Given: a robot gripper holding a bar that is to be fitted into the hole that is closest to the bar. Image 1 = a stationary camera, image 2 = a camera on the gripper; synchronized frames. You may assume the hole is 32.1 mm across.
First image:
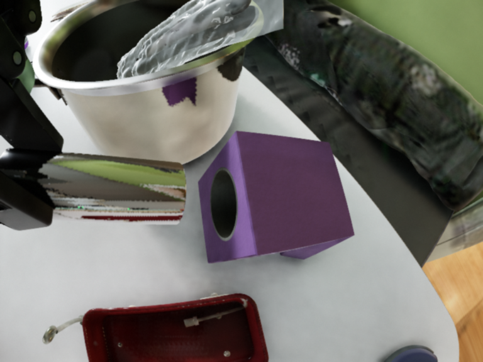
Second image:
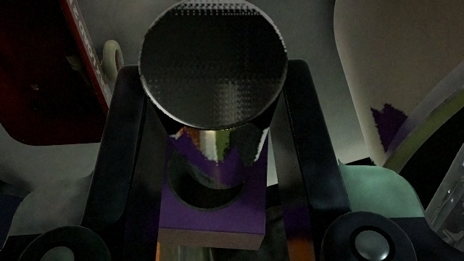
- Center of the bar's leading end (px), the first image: (176, 193)
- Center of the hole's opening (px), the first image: (222, 204)
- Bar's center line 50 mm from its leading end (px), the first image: (65, 186)
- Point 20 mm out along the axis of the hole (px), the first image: (180, 205)
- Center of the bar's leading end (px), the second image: (220, 151)
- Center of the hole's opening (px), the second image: (207, 170)
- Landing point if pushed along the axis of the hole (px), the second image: (222, 168)
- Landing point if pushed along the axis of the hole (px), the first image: (219, 192)
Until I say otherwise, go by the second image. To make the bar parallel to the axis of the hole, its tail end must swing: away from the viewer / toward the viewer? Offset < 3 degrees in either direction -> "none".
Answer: Away
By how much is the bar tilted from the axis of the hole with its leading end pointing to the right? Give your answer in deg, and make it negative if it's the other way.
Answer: 0
